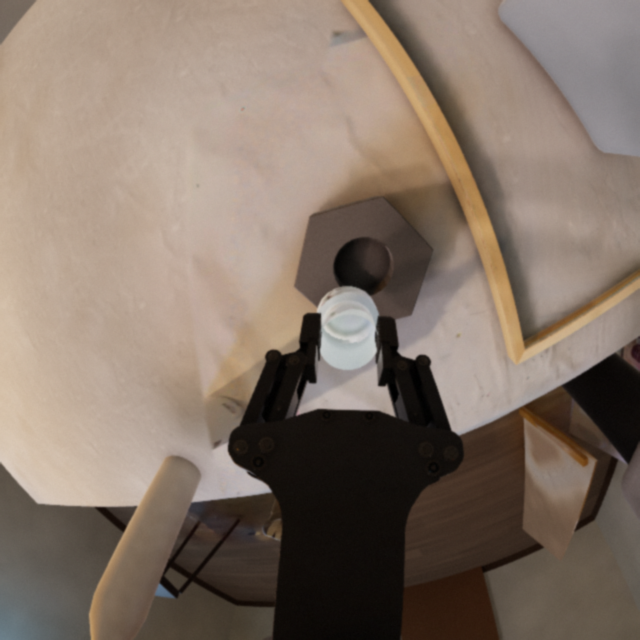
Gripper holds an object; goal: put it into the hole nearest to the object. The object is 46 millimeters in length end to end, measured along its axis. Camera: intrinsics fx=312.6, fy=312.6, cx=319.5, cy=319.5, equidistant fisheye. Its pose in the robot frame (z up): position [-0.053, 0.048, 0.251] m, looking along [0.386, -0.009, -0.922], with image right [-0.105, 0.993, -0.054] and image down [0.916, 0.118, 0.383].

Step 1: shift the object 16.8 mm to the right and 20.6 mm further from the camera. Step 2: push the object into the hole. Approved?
No. That move goes the wrong way. Swing the object's tail end 3° further from the camera, pivoting on its leading end. Move the object 16.8 mm to the right and 20.6 mm nearer to the camera. Then guide it straight in.
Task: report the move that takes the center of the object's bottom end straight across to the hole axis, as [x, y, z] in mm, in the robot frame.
[-24.8, 9.5, 0.0]
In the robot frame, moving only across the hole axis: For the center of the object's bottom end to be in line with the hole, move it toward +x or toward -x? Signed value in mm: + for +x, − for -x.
-24.8
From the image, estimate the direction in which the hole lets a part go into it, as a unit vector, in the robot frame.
[0.00, 0.00, -1.00]
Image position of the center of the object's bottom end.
(346, 314)
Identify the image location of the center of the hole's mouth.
(363, 267)
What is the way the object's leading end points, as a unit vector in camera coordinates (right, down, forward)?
[0.06, -0.33, 0.94]
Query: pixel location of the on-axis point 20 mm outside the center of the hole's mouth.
(366, 274)
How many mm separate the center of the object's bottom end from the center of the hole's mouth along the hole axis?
Unclear when looking along the axis: about 11 to 33 mm. A side view would help.
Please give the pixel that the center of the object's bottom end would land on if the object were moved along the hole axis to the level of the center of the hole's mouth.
(345, 299)
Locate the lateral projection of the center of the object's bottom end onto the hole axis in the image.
(367, 278)
